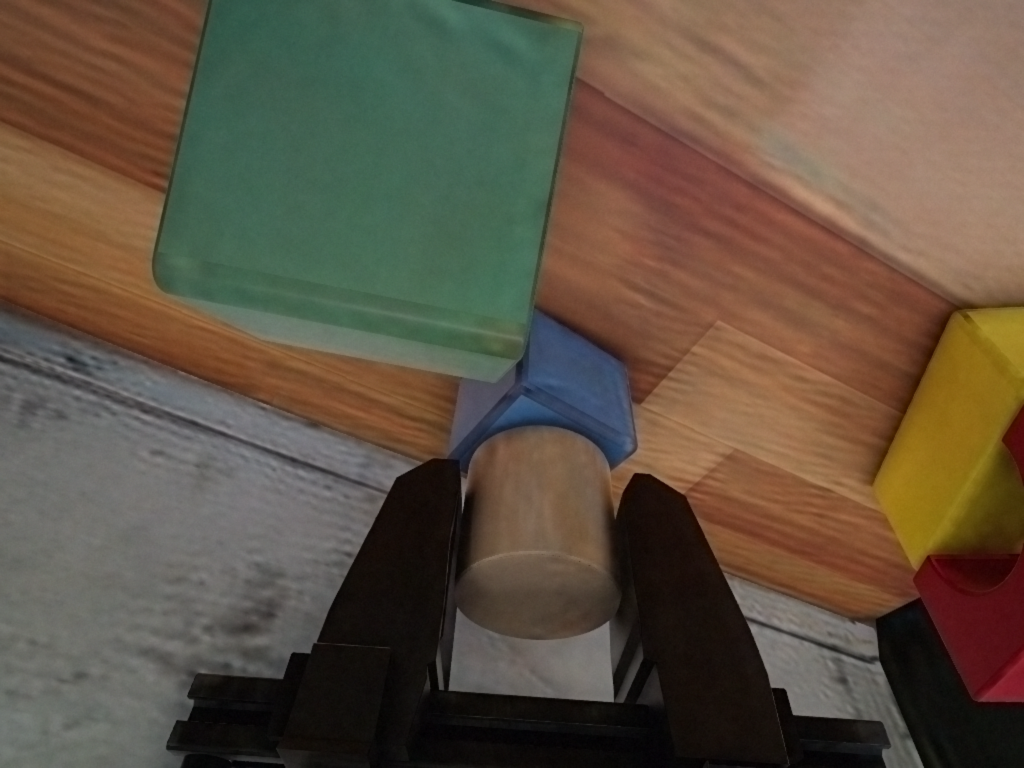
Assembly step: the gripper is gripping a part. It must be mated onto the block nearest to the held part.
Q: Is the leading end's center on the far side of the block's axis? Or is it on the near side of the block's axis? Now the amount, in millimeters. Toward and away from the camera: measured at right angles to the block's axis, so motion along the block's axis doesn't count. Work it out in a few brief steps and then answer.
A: Leading end at (538, 473), block at (539, 458)
Gap along the axis ≈ 1.9 mm
Pushed straight on, it lands at (539, 466)
Its miss has a component of 7.5 px to the far side
Scale that way ≈ 3.19 px/mm
Offset = 7.5 / 3.19 = 2.4 mm
Answer: 2.4 mm to the far side
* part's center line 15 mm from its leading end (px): (537, 533)
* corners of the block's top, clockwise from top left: (517, 384), (641, 449), (557, 518), (443, 467)
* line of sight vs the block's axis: 48°
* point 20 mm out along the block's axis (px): (538, 540)
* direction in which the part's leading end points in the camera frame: [0.05, -0.66, 0.75]
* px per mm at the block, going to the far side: 3.2
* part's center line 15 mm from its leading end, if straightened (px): (537, 533)
